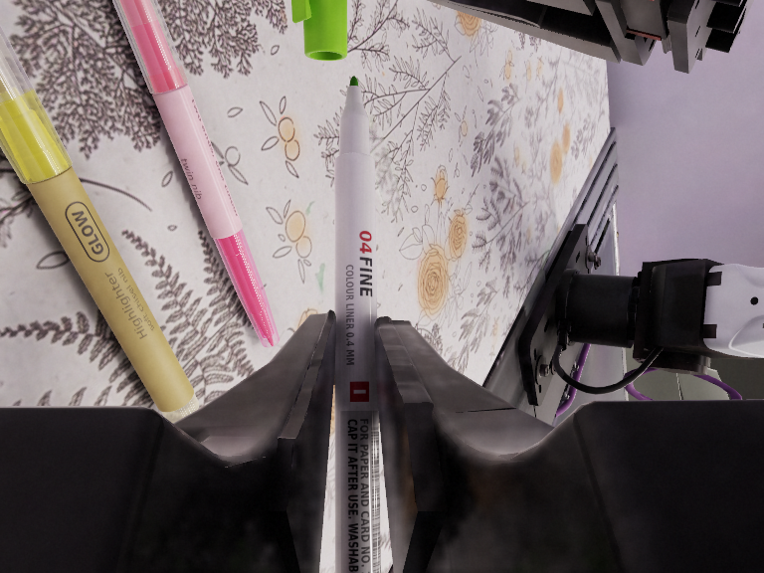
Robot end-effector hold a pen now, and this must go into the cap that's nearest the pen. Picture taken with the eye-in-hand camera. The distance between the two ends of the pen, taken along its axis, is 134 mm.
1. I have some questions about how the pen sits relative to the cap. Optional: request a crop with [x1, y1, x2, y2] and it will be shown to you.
[280, 20, 450, 190]
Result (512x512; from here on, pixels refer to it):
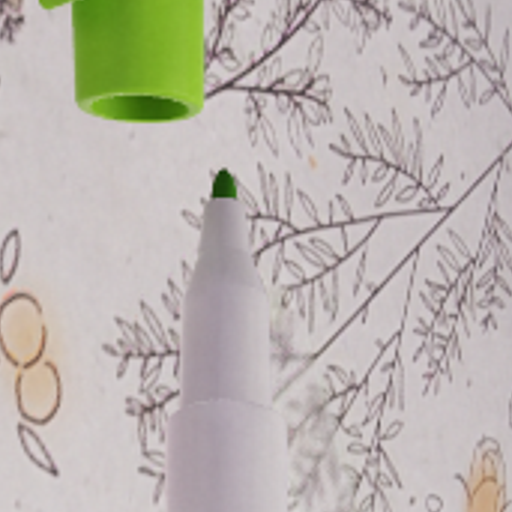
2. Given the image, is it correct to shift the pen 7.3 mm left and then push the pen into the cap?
No. Tilt the pen's rear end 18.6° to the far side, pivoting on its leading end. Then make that move, and guide it straight in.
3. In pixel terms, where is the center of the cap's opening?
(139, 107)
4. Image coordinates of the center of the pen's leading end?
(224, 169)
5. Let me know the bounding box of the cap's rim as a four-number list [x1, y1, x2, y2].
[91, 95, 187, 118]
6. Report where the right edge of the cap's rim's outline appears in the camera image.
(188, 107)
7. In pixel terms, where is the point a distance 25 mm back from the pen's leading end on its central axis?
(226, 439)
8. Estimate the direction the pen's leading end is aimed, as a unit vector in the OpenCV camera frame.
[-0.02, -0.98, 0.20]
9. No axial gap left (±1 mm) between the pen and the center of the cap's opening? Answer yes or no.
No
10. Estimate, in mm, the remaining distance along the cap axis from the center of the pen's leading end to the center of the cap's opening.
5.2 mm
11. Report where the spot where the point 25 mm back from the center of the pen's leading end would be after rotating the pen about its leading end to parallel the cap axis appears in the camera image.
(226, 460)
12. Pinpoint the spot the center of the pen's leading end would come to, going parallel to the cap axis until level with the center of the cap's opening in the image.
(223, 107)
